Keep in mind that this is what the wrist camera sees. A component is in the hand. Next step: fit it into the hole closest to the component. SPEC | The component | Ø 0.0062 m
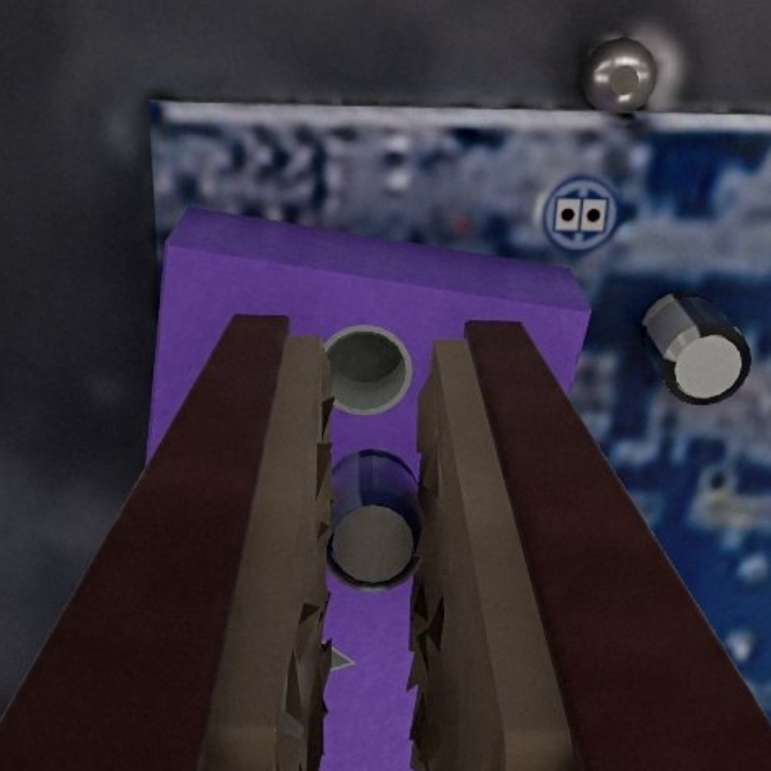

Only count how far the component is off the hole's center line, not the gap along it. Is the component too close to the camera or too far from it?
Too close

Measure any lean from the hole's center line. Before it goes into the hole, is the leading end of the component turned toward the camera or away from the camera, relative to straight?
away

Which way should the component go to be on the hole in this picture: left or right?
left
